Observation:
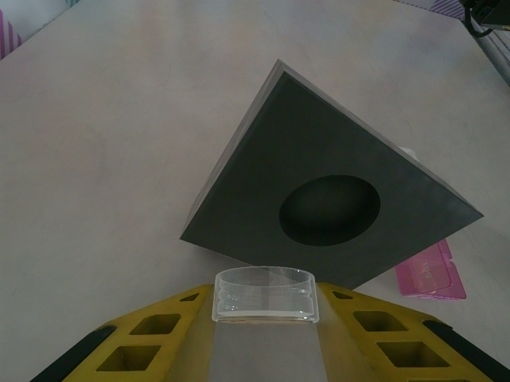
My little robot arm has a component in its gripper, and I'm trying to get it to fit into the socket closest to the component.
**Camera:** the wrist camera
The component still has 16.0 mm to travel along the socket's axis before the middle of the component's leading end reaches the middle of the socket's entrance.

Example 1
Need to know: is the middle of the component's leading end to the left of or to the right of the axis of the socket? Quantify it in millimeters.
Left, 29.0 mm
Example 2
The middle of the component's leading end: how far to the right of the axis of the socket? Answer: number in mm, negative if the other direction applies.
-29.0
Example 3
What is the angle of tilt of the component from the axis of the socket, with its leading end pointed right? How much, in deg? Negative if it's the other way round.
4
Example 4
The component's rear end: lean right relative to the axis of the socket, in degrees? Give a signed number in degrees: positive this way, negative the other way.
-4
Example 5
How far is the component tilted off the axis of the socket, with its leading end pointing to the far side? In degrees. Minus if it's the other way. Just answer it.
-18
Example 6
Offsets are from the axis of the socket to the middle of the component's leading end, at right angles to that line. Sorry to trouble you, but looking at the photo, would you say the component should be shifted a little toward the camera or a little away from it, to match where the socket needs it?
toward
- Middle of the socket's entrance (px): [328, 215]
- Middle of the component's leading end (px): [264, 278]
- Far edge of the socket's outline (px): [328, 245]
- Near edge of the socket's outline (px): [327, 175]
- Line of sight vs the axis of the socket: 47°
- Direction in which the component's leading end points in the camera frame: [0.01, -0.84, 0.54]
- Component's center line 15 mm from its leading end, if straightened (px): [265, 318]
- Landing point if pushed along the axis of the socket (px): [263, 245]
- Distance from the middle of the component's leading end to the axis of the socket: 32.1 mm
